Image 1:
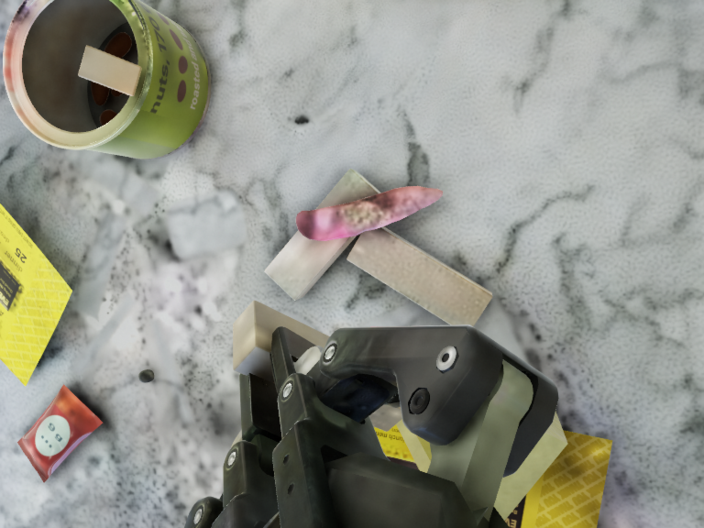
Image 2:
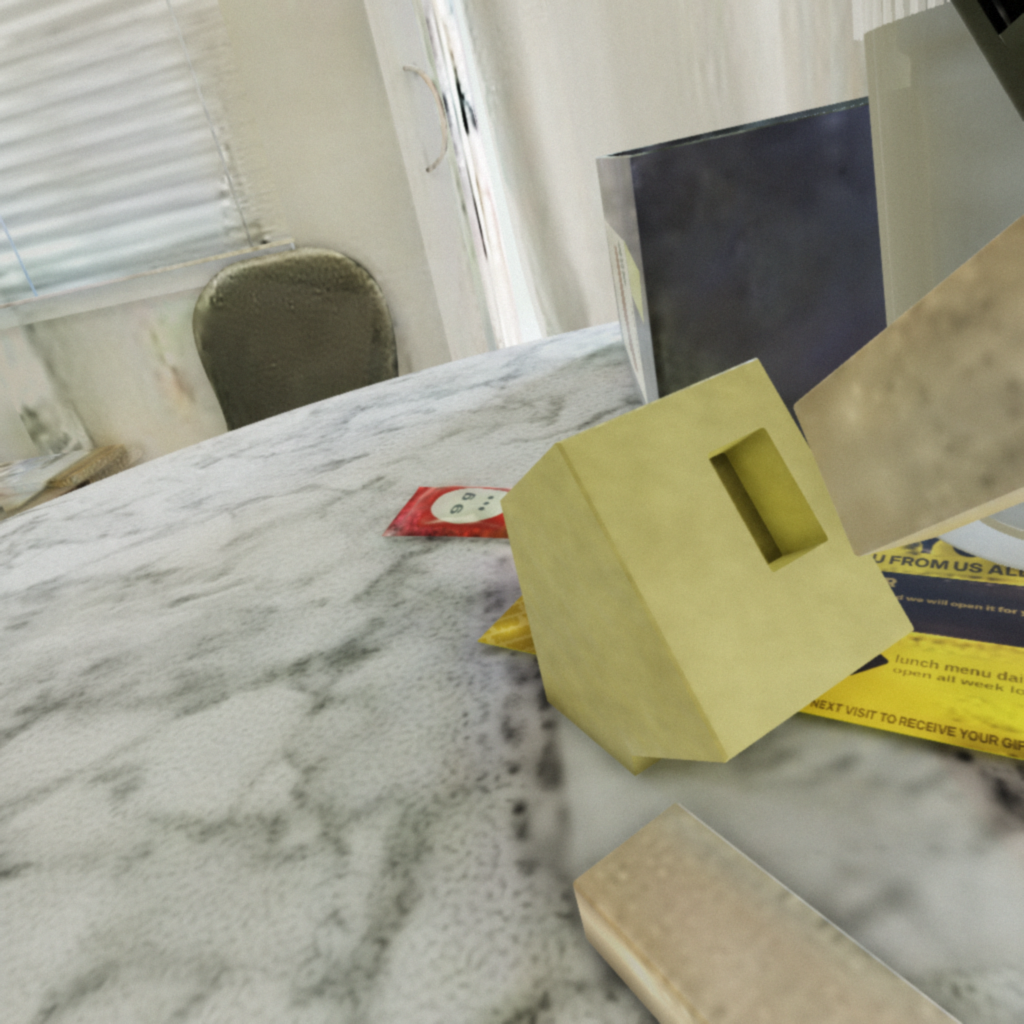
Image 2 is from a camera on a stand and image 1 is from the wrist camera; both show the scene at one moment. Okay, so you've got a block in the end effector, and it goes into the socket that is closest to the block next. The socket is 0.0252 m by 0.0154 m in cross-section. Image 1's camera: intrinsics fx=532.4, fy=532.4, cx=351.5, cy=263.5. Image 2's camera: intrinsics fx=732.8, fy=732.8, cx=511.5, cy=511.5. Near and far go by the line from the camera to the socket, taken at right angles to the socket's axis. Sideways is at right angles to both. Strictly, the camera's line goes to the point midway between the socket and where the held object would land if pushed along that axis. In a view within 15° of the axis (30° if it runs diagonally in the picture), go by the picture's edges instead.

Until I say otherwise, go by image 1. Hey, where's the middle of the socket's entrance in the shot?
[434, 438]
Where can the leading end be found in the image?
[392, 399]
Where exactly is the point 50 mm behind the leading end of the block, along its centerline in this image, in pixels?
[299, 358]
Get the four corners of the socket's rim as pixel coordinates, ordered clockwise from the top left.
[433, 408], [456, 444], [435, 471], [414, 433]
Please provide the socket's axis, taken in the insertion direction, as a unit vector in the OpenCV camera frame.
[0.80, 0.44, 0.41]
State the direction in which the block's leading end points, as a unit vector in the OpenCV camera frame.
[0.75, 0.44, 0.50]
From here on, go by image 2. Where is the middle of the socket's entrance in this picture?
[768, 497]
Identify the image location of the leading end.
[860, 471]
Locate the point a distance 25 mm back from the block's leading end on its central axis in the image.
[999, 389]
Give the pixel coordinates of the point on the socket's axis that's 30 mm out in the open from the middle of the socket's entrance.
[888, 440]
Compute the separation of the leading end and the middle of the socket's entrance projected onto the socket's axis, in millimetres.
30.2 mm
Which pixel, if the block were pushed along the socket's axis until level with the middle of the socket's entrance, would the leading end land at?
[742, 523]
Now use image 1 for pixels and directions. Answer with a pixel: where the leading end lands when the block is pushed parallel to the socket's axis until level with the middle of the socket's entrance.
[443, 421]
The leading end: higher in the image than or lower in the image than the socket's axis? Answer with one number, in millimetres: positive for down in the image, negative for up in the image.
-8.2
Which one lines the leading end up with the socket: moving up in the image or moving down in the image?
Down
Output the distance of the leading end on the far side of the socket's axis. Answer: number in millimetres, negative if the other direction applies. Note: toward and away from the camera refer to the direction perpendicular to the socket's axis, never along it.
-1.7
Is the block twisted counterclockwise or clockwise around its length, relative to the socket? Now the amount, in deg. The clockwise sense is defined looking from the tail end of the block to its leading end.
Clockwise, 14°
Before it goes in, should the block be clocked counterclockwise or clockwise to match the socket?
counterclockwise
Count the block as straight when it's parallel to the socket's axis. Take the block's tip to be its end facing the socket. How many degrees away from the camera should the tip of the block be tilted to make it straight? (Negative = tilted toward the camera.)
-6°
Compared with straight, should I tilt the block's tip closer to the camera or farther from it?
Closer to the camera.
